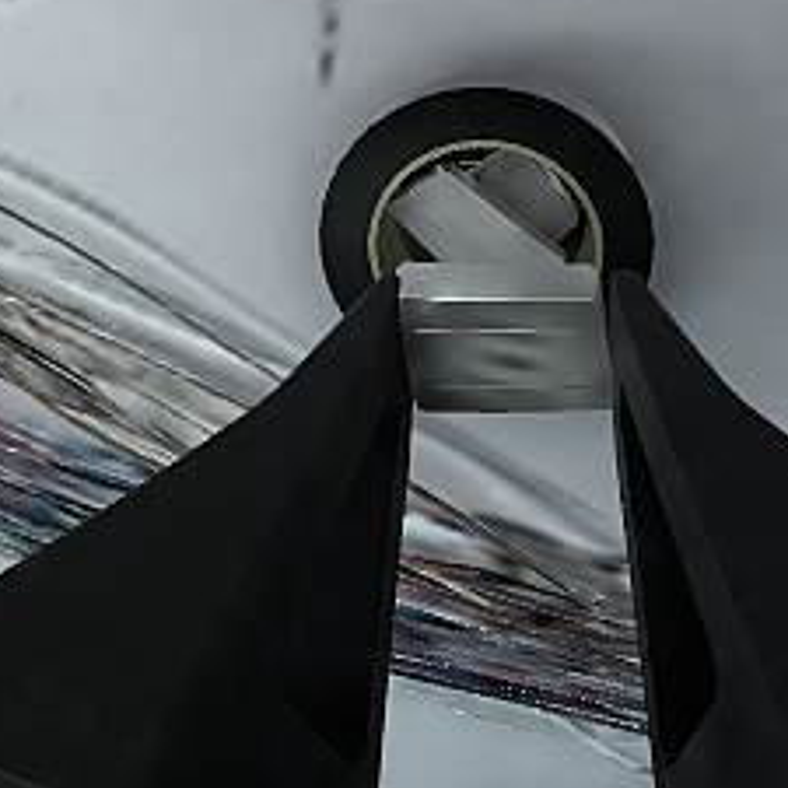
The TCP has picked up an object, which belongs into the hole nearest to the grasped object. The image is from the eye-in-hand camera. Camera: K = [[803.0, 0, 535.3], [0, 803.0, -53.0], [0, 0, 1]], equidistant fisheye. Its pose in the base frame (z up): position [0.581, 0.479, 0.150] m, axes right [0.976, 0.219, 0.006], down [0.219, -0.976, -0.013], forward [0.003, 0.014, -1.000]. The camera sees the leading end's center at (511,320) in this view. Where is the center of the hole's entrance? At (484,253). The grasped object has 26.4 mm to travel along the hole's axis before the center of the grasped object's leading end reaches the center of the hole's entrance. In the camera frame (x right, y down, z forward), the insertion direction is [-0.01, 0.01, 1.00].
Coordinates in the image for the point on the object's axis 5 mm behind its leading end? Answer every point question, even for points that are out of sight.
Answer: (510,343)

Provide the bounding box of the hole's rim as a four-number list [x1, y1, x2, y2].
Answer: [377, 146, 596, 348]

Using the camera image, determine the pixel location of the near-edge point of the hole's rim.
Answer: (495,147)

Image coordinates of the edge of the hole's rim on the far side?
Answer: (475,349)

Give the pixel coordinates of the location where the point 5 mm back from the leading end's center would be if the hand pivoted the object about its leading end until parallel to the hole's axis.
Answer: (510,336)

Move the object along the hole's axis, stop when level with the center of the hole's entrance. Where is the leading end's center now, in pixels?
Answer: (514,252)

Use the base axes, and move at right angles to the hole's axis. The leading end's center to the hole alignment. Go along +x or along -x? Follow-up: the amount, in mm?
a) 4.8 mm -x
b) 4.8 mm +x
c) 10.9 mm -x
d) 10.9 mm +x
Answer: a

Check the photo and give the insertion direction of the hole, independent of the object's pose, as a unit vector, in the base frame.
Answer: [0.00, 0.00, -1.00]

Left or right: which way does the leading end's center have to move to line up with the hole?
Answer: left

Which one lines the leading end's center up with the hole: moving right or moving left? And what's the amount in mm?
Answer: 4.9 mm left

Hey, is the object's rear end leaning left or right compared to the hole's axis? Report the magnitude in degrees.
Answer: 1° right

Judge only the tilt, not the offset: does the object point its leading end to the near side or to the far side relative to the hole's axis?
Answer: near side

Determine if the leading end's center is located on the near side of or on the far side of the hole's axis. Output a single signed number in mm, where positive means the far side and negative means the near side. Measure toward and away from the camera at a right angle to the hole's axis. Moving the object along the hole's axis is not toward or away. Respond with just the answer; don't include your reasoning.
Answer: -0.7
